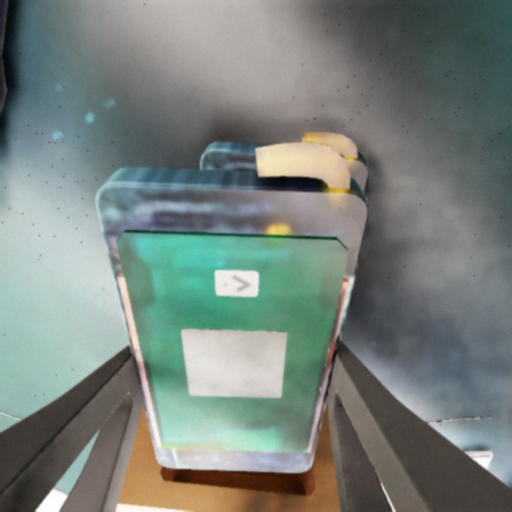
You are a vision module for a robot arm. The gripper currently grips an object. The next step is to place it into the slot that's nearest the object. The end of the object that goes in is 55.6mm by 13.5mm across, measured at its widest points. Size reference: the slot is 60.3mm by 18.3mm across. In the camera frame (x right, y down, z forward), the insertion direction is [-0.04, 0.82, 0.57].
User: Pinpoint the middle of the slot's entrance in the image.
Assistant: (239, 463)

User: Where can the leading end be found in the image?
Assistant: (235, 456)

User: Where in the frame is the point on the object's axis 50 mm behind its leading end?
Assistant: (235, 369)

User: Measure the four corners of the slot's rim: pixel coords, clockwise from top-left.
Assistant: (171, 434), (313, 448), (315, 496), (158, 480)

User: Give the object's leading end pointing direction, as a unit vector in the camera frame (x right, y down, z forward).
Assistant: [-0.03, 0.83, 0.56]

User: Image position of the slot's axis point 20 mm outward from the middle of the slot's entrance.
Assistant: (239, 436)

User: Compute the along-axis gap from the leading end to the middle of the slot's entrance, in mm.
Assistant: 11.6 mm

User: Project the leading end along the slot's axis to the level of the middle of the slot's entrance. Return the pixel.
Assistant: (235, 471)

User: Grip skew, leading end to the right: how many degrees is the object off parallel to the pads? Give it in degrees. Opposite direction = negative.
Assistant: -1

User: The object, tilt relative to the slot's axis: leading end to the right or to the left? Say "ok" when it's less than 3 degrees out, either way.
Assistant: ok

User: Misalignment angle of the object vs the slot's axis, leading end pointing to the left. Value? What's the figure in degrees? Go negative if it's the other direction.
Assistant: -1

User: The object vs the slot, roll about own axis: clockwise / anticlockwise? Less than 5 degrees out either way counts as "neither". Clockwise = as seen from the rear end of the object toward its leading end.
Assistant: neither

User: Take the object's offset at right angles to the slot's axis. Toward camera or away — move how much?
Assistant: 2.9 mm away from the camera.

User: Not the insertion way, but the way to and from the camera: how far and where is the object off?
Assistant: 2.9 mm too close to the camera
